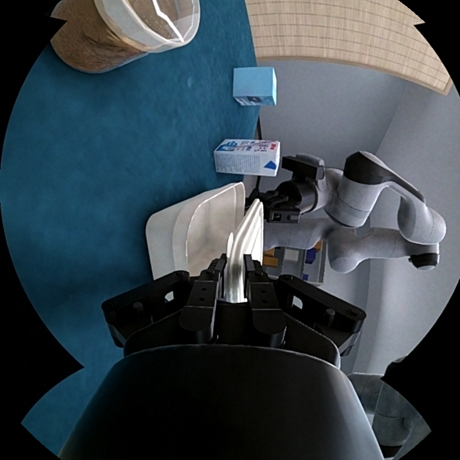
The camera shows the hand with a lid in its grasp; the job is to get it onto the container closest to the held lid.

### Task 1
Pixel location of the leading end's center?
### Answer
[248, 261]

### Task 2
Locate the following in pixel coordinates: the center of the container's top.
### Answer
[225, 242]

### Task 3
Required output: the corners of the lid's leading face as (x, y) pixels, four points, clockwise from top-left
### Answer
[258, 192], [257, 268], [230, 356], [222, 242]

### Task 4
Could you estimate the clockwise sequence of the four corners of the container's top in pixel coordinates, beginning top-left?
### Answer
[182, 211], [245, 179], [241, 254], [194, 335]

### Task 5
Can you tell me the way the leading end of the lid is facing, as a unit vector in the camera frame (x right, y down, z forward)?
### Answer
[-0.96, -0.06, 0.26]

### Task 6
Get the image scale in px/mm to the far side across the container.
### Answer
0.2

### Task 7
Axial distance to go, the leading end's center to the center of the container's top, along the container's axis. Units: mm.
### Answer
30.4 mm

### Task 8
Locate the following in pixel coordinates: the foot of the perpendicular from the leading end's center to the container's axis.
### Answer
[249, 246]

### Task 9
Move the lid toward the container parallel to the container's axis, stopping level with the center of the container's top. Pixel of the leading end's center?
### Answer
[224, 257]

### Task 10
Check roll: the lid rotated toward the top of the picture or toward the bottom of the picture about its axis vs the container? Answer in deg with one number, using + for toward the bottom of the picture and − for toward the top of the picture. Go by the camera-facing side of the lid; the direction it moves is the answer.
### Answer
0

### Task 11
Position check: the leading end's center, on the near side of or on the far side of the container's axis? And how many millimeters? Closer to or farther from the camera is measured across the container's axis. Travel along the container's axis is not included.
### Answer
Hard to tell from this view: probably between 7.0 mm to the far side and 25.0 mm to the far side. I'd look again from closer, or from another side.
